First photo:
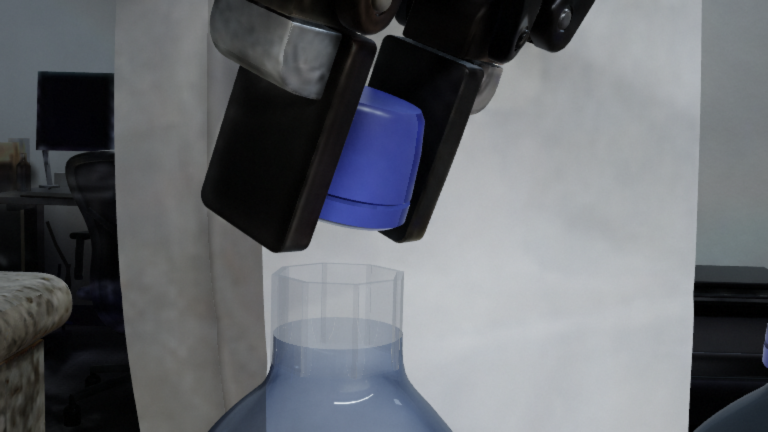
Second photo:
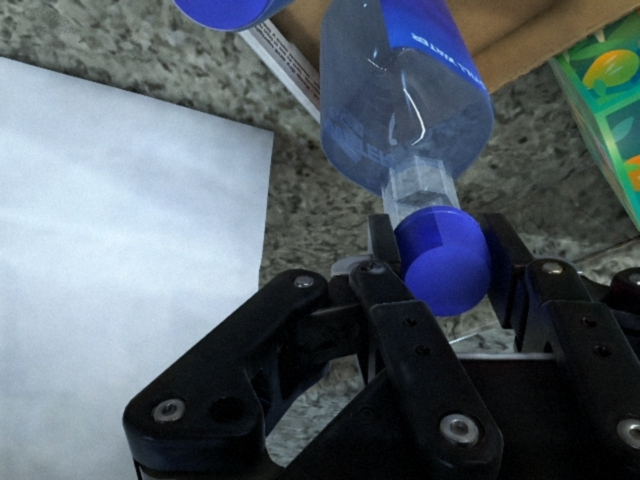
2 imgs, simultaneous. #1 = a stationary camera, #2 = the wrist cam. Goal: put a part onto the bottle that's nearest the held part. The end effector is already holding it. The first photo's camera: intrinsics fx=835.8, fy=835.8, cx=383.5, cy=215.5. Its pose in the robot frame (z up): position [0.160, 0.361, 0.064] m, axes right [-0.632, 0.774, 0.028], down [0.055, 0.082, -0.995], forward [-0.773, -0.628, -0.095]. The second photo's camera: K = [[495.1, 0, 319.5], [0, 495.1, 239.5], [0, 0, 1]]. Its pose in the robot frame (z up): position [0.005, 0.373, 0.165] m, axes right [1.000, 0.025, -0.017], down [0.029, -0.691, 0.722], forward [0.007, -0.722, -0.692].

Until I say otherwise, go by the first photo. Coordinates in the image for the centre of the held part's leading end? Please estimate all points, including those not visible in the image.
[324, 200]
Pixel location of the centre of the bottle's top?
[339, 272]
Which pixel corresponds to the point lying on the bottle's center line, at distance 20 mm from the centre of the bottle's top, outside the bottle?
[342, 168]
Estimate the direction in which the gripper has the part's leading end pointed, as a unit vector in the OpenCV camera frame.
[-0.29, 0.92, 0.26]
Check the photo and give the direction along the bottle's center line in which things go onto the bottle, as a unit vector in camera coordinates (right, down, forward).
[-0.03, 1.00, 0.09]
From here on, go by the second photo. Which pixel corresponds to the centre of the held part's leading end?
[435, 247]
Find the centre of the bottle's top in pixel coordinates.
[422, 214]
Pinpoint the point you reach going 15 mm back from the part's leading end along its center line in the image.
[442, 271]
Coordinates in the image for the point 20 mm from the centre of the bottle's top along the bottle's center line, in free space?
[430, 257]
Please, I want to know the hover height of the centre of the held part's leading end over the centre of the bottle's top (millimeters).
14
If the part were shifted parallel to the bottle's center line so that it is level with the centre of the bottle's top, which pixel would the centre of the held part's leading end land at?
[429, 218]
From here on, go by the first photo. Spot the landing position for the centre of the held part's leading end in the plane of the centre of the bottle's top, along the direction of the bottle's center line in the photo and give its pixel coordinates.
[322, 273]
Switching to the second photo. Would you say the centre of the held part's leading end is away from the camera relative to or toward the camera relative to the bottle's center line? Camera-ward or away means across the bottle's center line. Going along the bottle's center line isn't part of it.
Away
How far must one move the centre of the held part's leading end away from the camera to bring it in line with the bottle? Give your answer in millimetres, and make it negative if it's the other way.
-3
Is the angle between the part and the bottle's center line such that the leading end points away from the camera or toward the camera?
Away
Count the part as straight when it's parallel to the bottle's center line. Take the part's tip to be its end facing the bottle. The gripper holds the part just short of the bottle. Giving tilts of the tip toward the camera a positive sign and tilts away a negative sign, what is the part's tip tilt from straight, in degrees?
-18°
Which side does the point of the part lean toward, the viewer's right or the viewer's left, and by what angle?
The viewer's left, 3°
